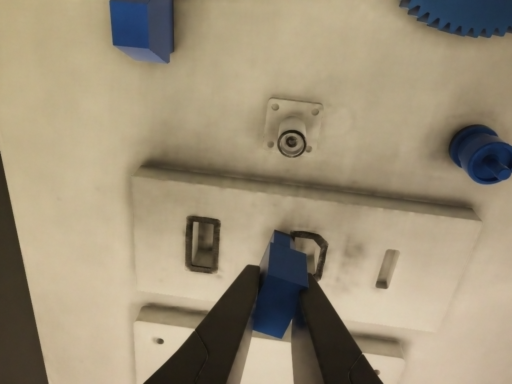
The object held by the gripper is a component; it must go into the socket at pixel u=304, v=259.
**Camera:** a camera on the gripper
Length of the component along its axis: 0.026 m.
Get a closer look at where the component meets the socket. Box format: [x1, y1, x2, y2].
[190, 170, 360, 340]
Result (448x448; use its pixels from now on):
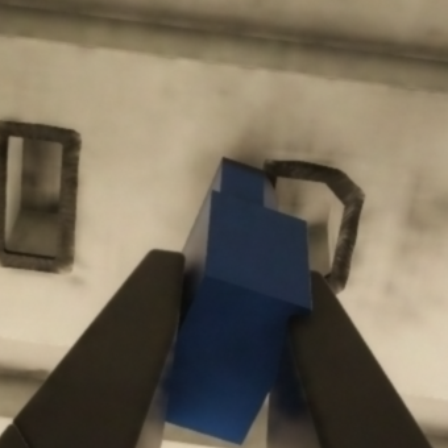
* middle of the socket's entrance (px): (301, 236)
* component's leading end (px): (231, 220)
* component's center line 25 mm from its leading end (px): (224, 354)
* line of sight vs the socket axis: 36.5°
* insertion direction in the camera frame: [0.09, -0.45, 0.89]
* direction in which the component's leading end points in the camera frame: [0.08, -0.45, 0.89]

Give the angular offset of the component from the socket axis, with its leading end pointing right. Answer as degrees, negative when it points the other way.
-0.5

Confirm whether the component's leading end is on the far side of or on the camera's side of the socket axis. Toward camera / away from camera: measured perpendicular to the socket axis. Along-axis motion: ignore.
camera's side
